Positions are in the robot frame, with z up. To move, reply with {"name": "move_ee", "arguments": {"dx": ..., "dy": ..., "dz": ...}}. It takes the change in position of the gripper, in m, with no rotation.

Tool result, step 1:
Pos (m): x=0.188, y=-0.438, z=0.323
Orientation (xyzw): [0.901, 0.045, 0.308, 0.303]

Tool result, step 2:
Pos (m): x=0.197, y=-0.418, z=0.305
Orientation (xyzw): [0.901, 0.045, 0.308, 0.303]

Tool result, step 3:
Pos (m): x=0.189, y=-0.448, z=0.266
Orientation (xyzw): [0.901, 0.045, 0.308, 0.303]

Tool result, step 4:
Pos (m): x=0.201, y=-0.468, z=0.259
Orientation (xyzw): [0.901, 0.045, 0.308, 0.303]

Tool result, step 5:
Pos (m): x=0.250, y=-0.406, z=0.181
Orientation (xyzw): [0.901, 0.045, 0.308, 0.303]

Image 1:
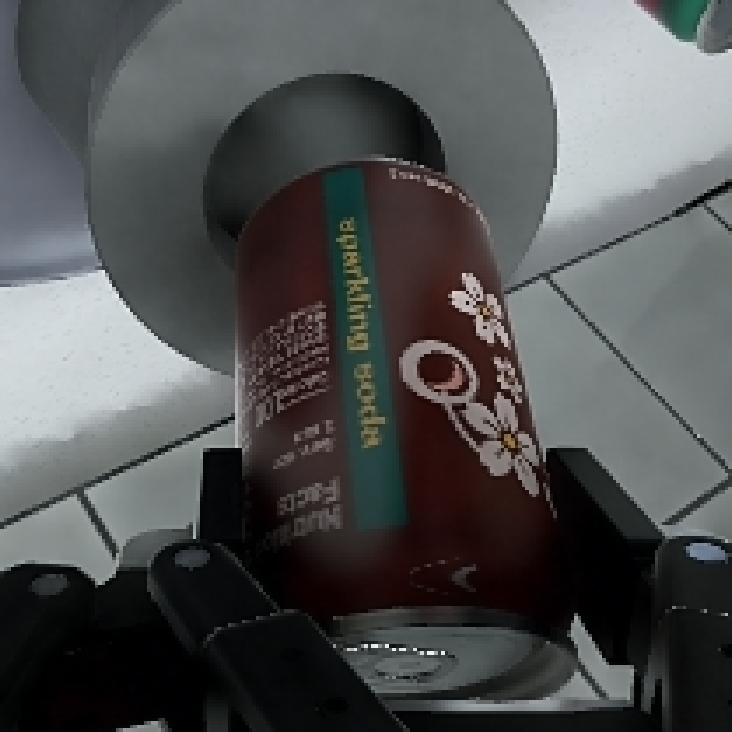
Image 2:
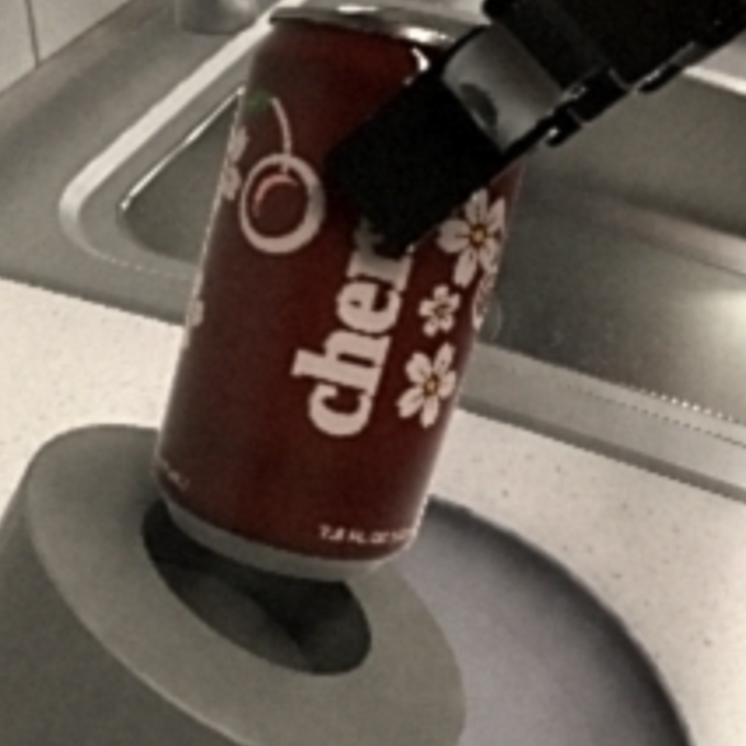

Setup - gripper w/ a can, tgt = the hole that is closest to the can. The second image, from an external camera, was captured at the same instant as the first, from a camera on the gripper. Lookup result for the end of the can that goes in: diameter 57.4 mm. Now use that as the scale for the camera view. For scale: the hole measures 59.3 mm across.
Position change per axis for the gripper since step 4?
x=0.049, y=0.062, z=-0.078

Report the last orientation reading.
[0.901, 0.045, 0.308, 0.303]
